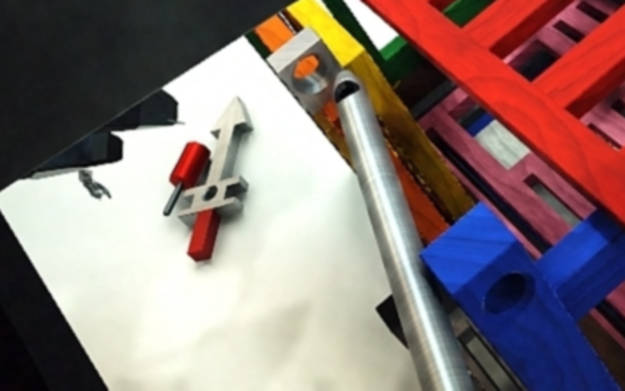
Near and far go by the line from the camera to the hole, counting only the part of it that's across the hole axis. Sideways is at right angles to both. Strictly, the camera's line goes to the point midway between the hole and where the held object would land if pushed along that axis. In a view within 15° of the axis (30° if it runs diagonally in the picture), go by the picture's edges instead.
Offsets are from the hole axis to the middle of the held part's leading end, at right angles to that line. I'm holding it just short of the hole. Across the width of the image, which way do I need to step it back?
To the left.

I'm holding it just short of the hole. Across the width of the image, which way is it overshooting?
To the right.

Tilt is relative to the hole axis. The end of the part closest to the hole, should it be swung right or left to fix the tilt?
It should be swung left.

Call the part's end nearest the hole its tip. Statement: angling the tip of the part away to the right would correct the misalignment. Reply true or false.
false
